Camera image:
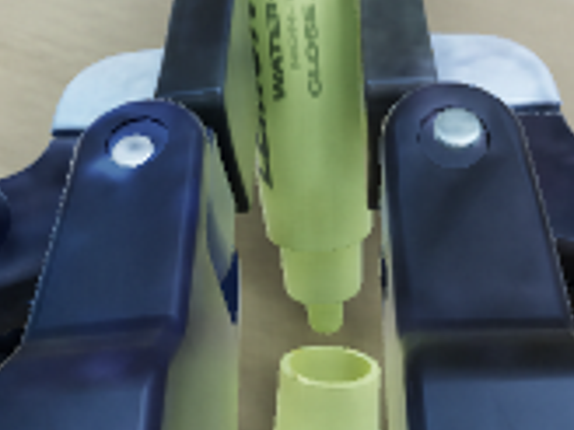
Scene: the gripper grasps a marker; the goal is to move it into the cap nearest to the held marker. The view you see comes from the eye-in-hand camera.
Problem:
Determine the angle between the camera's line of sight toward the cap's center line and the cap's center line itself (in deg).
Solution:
67
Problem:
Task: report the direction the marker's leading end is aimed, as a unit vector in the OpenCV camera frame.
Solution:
[0.08, 0.95, 0.31]
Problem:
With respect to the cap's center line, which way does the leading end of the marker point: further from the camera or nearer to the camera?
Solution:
Further
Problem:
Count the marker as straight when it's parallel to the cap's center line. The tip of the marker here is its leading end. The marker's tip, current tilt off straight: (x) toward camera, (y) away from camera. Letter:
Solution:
y
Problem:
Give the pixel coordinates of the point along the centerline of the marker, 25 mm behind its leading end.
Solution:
(316, 193)
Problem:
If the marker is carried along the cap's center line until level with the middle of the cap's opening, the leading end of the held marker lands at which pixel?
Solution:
(326, 357)
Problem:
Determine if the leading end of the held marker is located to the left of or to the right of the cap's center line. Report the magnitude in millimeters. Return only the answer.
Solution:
0.6 mm left
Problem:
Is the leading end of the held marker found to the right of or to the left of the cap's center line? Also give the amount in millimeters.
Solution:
0.6 mm left
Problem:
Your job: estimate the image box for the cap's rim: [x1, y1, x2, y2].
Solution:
[288, 348, 370, 382]
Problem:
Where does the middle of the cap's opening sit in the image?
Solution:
(329, 364)
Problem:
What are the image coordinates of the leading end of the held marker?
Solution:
(327, 334)
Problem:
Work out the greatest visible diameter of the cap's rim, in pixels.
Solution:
82
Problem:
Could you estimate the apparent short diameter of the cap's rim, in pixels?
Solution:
33
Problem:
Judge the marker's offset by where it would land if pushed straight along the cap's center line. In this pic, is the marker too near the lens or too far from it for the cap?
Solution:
Too far
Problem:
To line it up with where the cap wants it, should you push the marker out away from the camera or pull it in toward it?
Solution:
Pull in
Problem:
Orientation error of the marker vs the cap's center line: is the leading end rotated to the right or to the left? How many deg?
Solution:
6° right
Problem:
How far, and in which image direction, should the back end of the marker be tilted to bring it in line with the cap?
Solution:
6° to the right
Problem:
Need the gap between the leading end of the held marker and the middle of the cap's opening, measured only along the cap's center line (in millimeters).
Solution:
3.9
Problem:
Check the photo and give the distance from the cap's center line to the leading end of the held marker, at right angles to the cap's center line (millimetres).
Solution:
3.0
